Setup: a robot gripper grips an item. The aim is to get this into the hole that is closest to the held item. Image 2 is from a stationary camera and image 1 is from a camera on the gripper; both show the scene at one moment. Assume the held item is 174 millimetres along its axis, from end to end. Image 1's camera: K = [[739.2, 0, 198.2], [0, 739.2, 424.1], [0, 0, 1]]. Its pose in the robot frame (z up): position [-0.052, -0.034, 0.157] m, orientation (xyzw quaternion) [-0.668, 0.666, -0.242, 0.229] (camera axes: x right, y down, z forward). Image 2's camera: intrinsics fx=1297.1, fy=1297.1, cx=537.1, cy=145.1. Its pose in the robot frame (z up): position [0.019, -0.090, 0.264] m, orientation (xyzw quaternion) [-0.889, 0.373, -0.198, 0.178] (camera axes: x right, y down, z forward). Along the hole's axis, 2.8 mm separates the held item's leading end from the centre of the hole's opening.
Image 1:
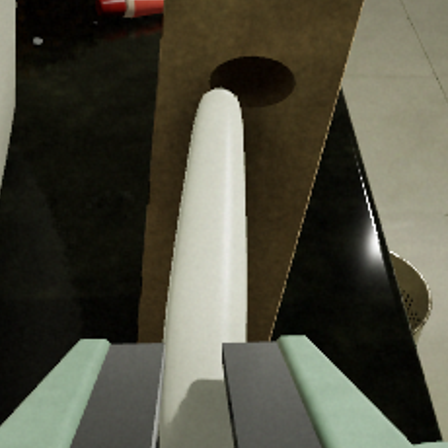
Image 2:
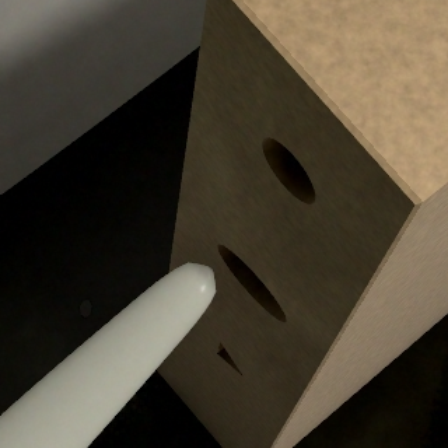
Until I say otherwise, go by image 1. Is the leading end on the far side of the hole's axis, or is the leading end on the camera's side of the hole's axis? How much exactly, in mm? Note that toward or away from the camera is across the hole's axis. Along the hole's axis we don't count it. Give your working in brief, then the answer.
Image 1: leading end at (220, 89), hole at (252, 82)
Image 2: leading end at (210, 268), hole at (251, 283)
Let g be the gap along the axis, d the offset away from image 1's camera, and s the offset to the right in image 1
s ≈ -5.1 mm
In image 1 it looks 0.9 mm out along the axis: 0.44 g + 0.9 d + 0.04 s = 0.9
In image 2 it looks 3.1 mm out along the axis: 0.97 g + 0.25 d - 0.08 s = 3.1
Solving: g = 2.8 mm, d = -0.1 mm
Answer: camera's side, 0.1 mm
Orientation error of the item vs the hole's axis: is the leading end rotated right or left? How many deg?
right, 1°
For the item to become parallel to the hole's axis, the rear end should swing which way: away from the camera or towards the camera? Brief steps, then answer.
If it were straight, the item would be seen about 27° from end-on
It's seen about 55° from end-on
Its rear end leans 55 - 27 = 28° away from the camera, so its leading end points towards the camera
Answer: towards
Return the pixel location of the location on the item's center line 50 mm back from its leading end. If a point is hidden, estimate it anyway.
(201, 388)
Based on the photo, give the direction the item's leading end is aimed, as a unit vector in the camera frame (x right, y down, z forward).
[0.06, -0.98, 0.19]
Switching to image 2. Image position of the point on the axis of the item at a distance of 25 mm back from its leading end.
(76, 400)
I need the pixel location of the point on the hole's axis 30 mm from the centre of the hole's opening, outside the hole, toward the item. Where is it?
(60, 430)
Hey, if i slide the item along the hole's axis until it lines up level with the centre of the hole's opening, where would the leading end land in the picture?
(227, 256)
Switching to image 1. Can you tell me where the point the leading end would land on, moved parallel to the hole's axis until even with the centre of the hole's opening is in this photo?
(221, 80)
